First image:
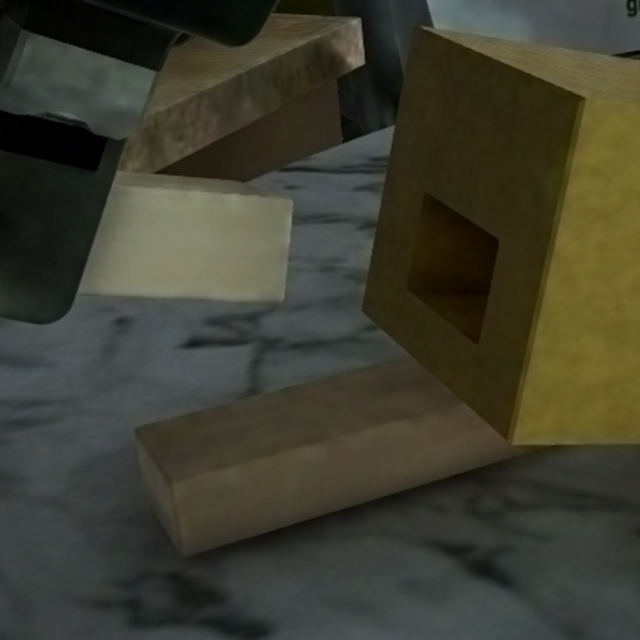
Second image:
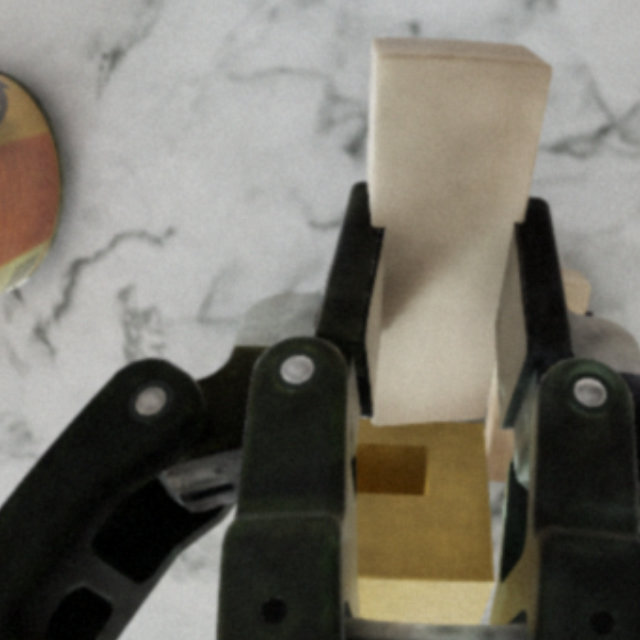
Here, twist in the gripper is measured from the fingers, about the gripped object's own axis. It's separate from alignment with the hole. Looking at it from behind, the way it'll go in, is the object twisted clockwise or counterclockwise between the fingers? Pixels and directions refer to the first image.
counterclockwise

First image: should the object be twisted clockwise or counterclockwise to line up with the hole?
clockwise

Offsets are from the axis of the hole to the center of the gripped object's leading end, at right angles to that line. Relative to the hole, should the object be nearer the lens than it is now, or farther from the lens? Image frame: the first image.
Nearer

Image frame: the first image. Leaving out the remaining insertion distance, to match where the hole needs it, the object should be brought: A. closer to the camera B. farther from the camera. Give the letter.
A

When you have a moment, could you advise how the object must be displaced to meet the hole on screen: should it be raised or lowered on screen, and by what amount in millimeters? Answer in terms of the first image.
Lowered, 1.9 mm

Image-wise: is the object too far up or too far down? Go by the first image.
Too far up

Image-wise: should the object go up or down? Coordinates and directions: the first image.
Down
